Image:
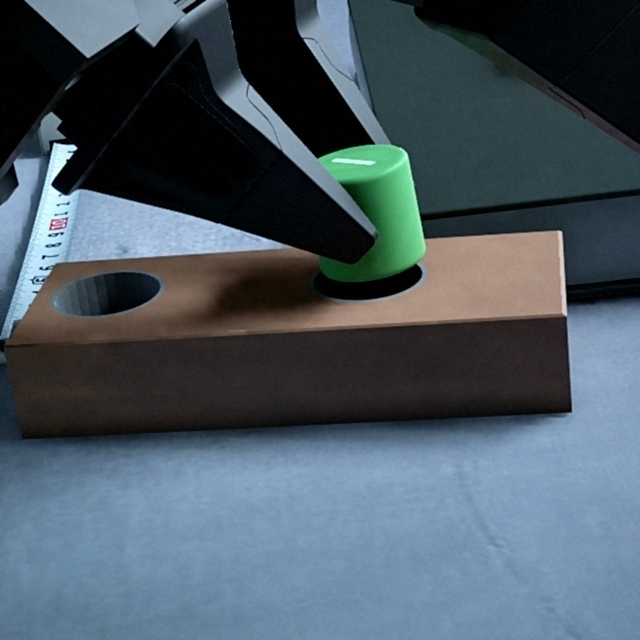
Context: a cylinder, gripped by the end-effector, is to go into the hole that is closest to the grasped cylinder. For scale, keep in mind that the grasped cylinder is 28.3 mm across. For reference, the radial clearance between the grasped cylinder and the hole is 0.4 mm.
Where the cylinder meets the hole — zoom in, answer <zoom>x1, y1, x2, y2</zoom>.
<zoom>250, 110, 470, 330</zoom>
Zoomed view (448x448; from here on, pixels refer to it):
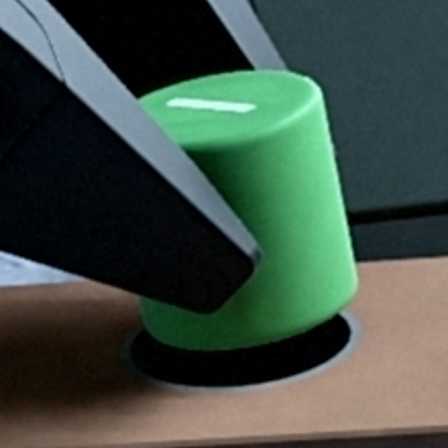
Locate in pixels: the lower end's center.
x=252, y=309
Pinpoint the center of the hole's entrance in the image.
x=240, y=341
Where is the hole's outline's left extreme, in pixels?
x=129, y=353
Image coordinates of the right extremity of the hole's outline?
x=351, y=329
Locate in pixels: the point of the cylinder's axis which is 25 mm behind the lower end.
x=215, y=130
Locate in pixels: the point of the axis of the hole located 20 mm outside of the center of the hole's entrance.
x=224, y=198
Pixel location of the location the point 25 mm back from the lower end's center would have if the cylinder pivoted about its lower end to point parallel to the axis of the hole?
x=232, y=129
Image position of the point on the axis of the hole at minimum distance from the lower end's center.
x=237, y=318
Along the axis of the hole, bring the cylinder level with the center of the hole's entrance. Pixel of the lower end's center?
x=254, y=332
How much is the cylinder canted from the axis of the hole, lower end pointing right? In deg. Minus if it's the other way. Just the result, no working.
5
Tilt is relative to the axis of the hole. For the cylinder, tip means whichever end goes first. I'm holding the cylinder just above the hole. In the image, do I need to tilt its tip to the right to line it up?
No
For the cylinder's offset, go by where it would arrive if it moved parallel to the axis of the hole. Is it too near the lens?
No
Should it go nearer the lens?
Yes
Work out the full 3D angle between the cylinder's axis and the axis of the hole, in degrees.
5°
